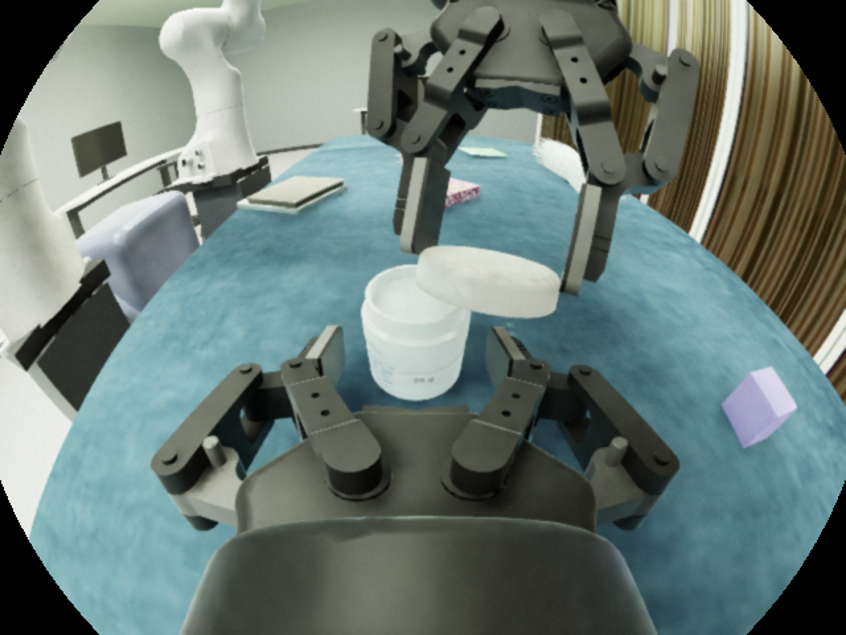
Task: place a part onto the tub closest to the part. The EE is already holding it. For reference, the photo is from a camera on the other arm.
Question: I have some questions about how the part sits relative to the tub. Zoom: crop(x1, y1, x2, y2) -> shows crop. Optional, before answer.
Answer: crop(280, 140, 680, 540)
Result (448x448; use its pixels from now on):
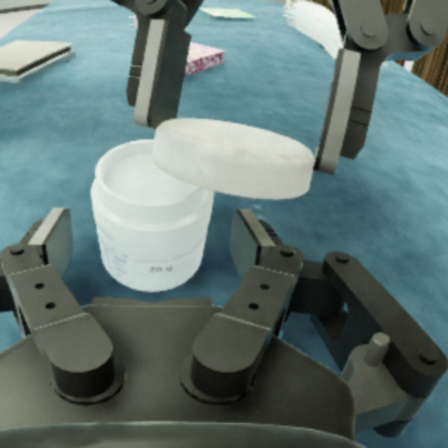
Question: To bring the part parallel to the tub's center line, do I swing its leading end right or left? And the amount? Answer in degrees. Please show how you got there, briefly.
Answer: Leading end at (231, 168)
10 mm back along its center line: (236, 140)
If it were straight, that would be at (235, 143)
The difference has a component of 1.9 px right
At about 2.96 px/mm, that's 1.9 / 2.96 = 0.6 mm
Its top leans asin(0.6 / 10) = 3° that way, so its leading end points left
So: 3° right
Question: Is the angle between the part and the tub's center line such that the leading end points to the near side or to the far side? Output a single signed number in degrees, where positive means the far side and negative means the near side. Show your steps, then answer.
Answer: Leading end at (231, 168)
10 mm back along its center line: (236, 140)
If it were straight, that would be at (235, 143)
The difference has a component of 4.8 px to the far side
At about 1.51 px/mm, that's 4.8 / 1.51 = 3.2 mm
Its top leans asin(3.2 / 10) = 19° that way, so its leading end points to the near side
So: -19
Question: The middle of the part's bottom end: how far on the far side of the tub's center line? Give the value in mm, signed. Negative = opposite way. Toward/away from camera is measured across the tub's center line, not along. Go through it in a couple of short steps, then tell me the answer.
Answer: Leading end at (231, 168), tub at (152, 168)
Gap along the axis ≈ 9.2 mm
Pushed straight on, it lands at (227, 189)
Its miss has a component of 14.3 px to the near side
Scale that way ≈ 1.6 px/mm
Offset = 14.3 / 1.6 = 8.9 mm
So: -8.9
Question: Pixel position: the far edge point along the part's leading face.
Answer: (223, 149)
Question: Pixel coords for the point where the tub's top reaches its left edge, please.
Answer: (97, 163)
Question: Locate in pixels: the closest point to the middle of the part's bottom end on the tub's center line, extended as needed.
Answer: (153, 147)
